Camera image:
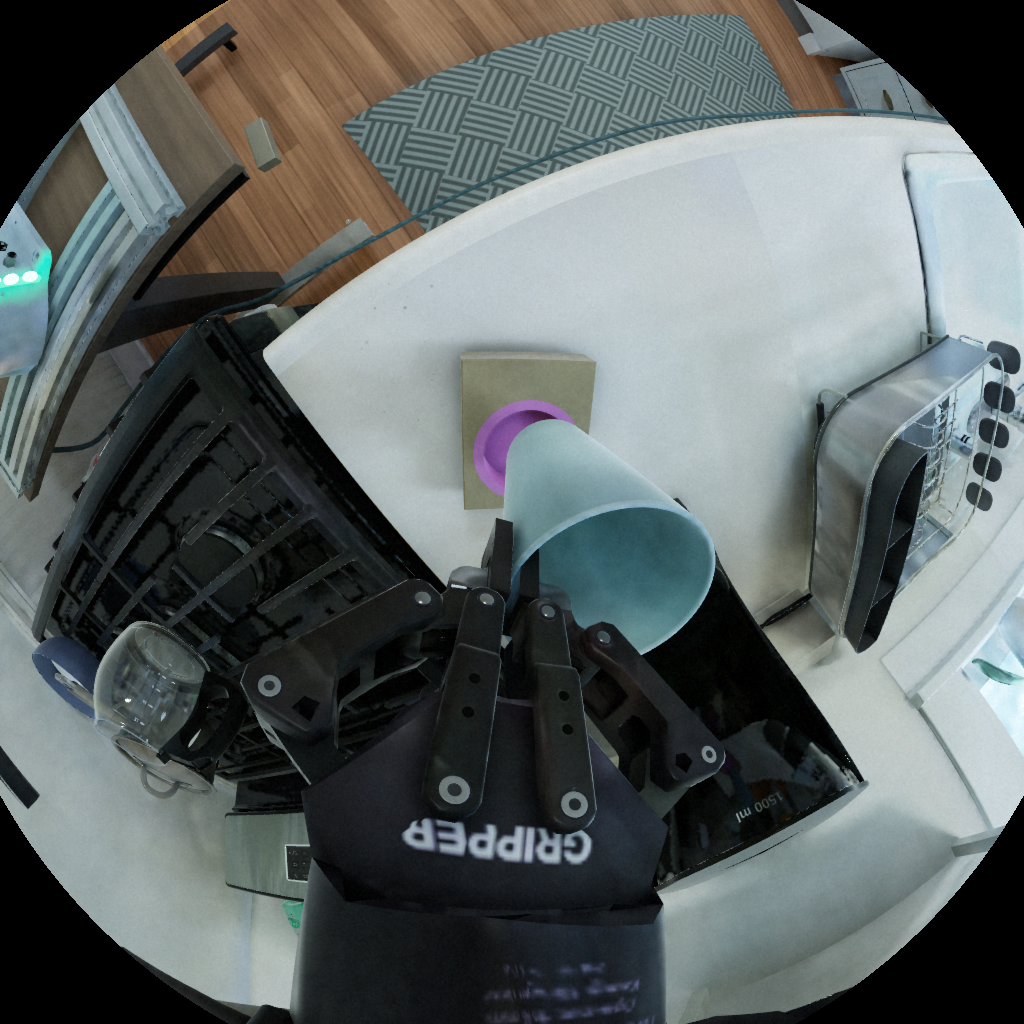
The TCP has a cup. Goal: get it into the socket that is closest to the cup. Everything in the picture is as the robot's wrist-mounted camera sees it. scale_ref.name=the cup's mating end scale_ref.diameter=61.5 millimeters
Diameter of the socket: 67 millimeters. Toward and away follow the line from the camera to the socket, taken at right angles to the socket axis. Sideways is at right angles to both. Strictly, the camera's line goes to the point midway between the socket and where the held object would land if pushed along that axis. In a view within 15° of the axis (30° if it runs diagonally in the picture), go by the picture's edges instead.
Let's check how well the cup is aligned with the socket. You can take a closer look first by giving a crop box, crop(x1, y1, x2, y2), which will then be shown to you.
crop(350, 280, 730, 660)
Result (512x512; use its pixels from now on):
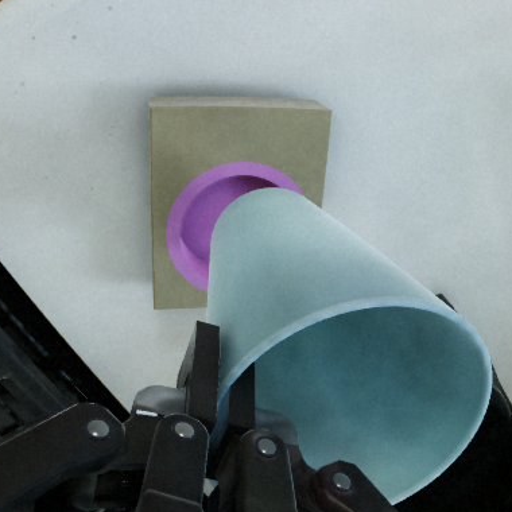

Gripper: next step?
Shift the cup 11.2 mm left and 9.1 mm away from the camera. Then guide it straight in.

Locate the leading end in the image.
(267, 240)

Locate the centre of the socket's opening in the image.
(240, 232)

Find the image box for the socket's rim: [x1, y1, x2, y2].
[179, 175, 298, 286]

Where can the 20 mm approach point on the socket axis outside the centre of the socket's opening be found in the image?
(246, 248)

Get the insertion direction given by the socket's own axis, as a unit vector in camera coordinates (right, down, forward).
[-0.13, -0.52, 0.84]

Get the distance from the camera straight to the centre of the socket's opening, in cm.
30.1 cm

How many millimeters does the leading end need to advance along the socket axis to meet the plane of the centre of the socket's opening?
39.9 mm

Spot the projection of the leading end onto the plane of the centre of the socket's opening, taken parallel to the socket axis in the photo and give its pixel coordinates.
(252, 210)
